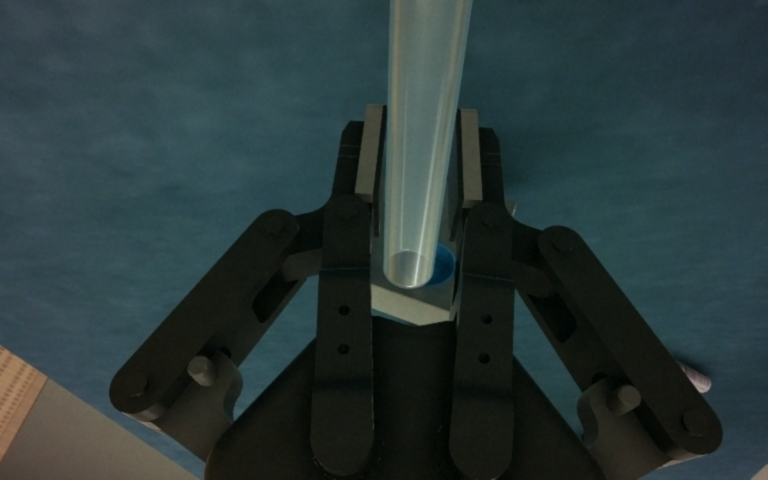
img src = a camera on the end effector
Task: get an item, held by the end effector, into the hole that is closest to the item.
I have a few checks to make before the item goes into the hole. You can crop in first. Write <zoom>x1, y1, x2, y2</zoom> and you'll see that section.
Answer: <zoom>270, 80, 550, 360</zoom>
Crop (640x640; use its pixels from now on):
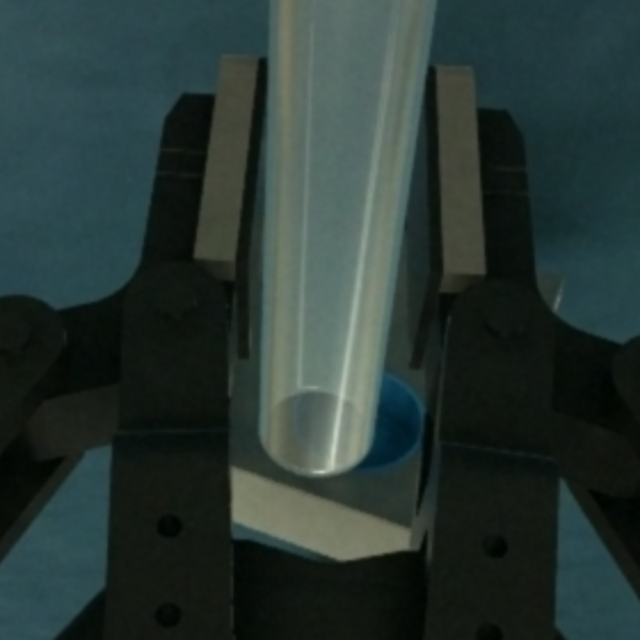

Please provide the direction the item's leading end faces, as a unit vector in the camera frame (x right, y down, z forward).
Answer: [-0.02, 0.66, 0.75]

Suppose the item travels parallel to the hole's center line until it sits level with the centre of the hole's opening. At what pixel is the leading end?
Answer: x=313, y=464

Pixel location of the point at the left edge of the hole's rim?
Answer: x=297, y=410

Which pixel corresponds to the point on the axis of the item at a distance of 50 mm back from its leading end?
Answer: x=333, y=227

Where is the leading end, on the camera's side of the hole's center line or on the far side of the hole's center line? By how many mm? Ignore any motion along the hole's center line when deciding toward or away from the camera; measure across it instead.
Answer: camera's side, 12.6 mm

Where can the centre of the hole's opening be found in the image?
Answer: x=359, y=417

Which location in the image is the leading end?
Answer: x=316, y=431

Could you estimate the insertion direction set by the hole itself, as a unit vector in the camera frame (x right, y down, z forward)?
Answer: [-0.02, 0.66, 0.75]

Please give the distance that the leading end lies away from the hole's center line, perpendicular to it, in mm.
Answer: 14.8 mm
